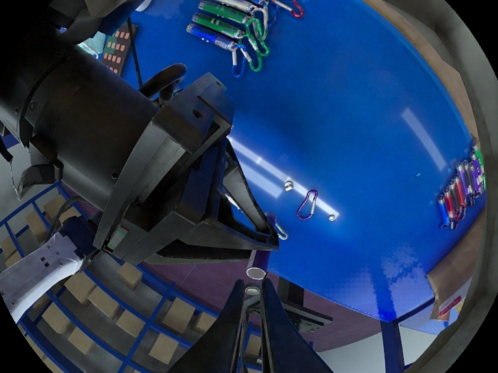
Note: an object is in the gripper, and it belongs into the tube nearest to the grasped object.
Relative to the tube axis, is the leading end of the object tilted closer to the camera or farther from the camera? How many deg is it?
6.1 degrees farther

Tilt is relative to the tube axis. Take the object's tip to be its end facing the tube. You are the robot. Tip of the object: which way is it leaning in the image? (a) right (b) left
b
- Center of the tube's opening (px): (256, 273)
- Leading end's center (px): (252, 286)
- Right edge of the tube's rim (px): (264, 275)
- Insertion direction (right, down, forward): [0.23, -0.44, 0.87]
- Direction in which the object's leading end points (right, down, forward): [0.04, -0.38, 0.92]
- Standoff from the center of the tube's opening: 12 mm
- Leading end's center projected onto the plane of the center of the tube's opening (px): (256, 271)
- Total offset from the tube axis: 2 mm
